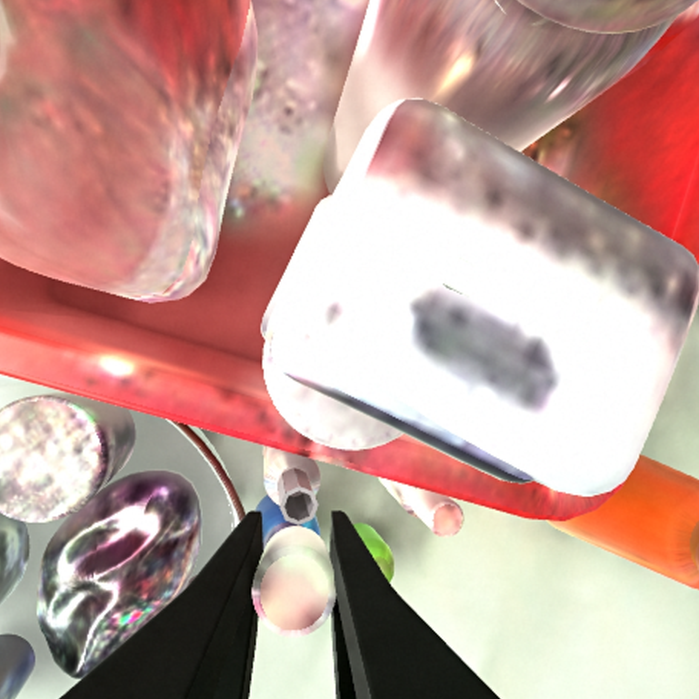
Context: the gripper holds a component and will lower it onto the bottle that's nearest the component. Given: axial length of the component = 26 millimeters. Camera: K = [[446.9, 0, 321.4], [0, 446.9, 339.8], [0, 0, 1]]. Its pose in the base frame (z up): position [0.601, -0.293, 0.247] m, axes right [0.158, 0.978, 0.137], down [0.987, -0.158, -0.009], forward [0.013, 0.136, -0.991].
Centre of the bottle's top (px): (299, 505)
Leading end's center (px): (295, 560)
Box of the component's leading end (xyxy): [262, 525, 328, 597]
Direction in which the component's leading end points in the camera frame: [-0.05, 0.25, 0.97]
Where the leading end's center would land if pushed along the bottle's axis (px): (287, 509)

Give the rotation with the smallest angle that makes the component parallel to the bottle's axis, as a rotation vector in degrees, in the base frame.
[-3, 14, 0]

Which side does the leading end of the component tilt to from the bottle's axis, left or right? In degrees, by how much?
Right, 2°

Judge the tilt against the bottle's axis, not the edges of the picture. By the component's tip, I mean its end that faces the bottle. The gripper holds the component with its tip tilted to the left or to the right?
The tip is tilted to the right.

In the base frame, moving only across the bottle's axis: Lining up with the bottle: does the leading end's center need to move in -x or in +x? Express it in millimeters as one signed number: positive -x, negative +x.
0.4

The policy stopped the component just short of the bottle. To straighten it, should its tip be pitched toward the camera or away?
Its tip should be pitched toward the camera.

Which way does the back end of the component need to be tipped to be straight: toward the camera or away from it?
The back end needs to be tipped away from the camera.

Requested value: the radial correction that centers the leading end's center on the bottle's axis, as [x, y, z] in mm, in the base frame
[-0.4, 4.0, 0.0]

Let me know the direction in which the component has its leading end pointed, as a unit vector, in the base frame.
[0.25, 0.05, -0.97]
